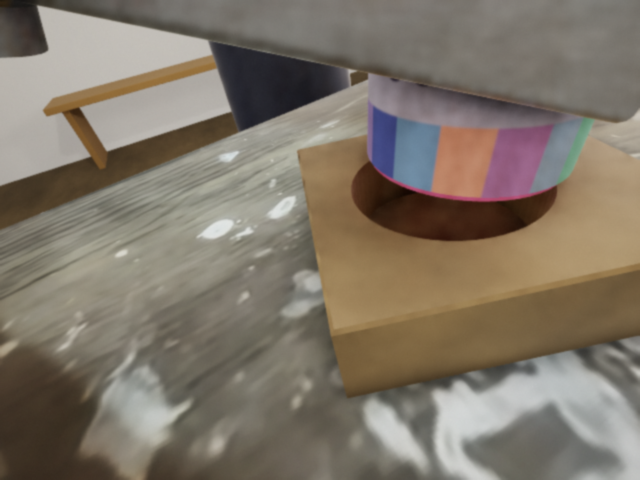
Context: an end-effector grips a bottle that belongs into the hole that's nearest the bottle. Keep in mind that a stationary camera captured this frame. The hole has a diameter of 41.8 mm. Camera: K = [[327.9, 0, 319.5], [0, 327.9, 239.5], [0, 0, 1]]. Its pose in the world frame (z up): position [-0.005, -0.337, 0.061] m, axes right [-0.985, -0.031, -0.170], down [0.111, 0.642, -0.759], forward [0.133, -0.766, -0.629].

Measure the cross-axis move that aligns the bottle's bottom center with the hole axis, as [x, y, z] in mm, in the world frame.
[3.5, 2.1, 0.0]

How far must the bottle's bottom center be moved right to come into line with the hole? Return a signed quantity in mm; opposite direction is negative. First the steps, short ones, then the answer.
Bottom at (460,157), hole at (444,179)
Gap along the axis ≈ 3.8 mm
Pushed straight in, it lands at (458,173)
Its miss has a component of 13.2 px right
Scale that way ≈ 4.78 px/mm
Offset = 13.2 / 4.78 = 2.8 mm
Final answer: -2.8

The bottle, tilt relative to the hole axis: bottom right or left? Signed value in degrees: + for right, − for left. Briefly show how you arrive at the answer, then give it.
Bottom at (460,157)
10 mm back along its center line: (469,110)
If it were straight, that would be at (465,111)
The difference has a component of 4.4 px right
At about 5.46 px/mm, that's 4.4 / 5.46 = 0.8 mm
Its rear end leans asin(0.8 / 10) = 5° that way, so its bottom points left
Final answer: -5

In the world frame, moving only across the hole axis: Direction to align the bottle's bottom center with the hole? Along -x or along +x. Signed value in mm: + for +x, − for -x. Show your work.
Move right ≈ -2.8 mm, along [-0.95, 0.30, 0.00]
Move farther from the camera ≈ -3.0 mm, along [-0.30, -0.95, 0.00]
x: -2.8 × -0.95 + -3.0 × -0.3 = 3.6 mm
Final answer: 3.6

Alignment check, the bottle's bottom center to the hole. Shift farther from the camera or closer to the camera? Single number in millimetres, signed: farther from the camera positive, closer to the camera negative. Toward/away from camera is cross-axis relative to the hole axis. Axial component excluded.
-3.0

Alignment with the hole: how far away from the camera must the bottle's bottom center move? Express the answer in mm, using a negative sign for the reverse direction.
-3.0

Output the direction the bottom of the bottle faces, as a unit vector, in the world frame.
[0.09, 0.03, -1.00]

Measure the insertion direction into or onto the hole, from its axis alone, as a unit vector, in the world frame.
[0.00, 0.00, -1.00]

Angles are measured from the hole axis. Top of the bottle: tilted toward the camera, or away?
Away

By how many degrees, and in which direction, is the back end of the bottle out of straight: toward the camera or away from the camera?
3°, away from the camera

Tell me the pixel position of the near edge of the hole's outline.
(437,240)

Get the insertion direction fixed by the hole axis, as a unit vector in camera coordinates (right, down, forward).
[0.17, 0.76, 0.63]

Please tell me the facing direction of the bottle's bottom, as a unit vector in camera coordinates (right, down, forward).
[0.08, 0.78, 0.62]

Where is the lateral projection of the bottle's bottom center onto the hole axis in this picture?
(445,164)

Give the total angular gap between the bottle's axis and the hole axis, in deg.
6°
